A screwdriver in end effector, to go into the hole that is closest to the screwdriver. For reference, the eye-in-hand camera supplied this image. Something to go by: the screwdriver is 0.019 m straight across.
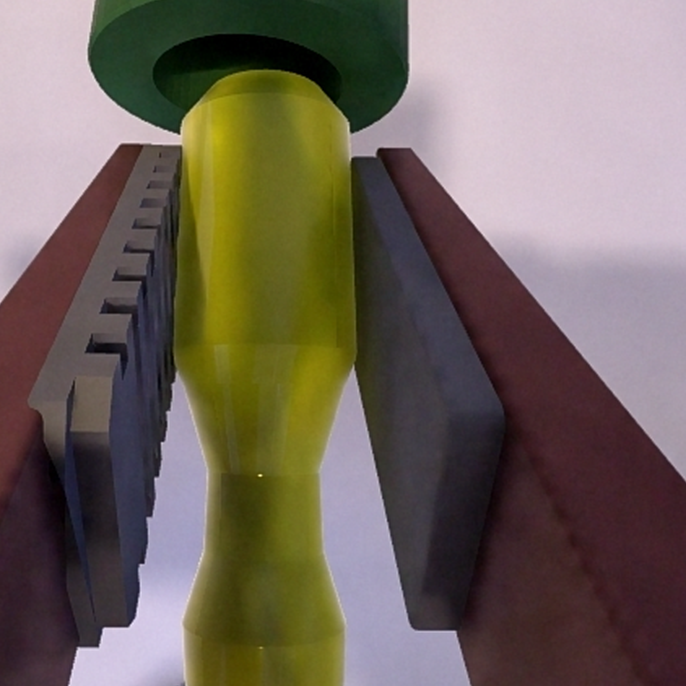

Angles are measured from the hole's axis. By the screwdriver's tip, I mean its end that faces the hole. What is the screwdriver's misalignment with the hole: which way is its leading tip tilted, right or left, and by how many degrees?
Left, 3 degrees
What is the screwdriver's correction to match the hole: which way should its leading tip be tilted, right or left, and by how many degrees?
Right, 3 degrees
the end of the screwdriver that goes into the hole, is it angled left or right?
left
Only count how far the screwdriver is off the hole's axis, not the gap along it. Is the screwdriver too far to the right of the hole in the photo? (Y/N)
Y
